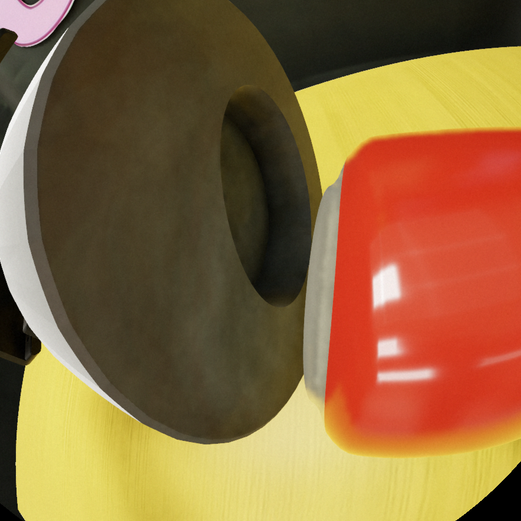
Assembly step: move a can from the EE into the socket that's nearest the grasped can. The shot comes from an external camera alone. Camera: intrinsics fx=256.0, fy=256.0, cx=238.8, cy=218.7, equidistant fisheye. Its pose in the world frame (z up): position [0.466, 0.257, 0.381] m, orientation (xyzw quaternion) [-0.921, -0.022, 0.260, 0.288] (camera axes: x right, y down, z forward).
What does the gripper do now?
Swing the can's tail end 4° up in the image, pivoting on its leading end. Move the can 27.6 mm up in the image and 17.6 mm away from the camera. Then slide it straight in.
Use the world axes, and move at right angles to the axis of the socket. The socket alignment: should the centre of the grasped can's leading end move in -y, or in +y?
+y
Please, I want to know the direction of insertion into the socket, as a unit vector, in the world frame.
[-1.00, 0.00, 0.00]
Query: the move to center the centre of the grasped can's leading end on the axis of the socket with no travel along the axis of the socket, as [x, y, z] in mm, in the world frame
[0.0, 32.7, -1.0]
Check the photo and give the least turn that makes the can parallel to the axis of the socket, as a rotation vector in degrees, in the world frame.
[0, 0, 4]
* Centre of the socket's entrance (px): (282, 193)
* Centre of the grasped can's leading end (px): (334, 294)
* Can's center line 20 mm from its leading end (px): (422, 295)
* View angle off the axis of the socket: 71°
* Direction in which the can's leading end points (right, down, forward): [-0.85, 0.05, 0.53]
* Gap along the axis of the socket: 16.7 mm
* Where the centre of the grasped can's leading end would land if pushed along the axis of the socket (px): (267, 294)
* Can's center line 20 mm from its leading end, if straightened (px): (422, 289)
